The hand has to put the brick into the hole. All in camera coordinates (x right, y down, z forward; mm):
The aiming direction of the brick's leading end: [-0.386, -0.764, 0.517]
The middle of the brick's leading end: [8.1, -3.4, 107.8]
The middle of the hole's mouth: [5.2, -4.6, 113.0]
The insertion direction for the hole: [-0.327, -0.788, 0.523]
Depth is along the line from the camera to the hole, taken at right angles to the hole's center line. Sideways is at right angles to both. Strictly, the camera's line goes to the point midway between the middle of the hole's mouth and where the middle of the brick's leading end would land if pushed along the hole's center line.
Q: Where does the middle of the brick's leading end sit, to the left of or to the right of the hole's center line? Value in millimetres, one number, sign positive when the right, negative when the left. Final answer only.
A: 2.6
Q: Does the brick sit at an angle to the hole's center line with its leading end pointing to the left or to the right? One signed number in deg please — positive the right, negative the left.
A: -4
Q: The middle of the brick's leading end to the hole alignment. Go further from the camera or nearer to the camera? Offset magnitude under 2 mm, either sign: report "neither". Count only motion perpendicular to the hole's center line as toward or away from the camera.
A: Further
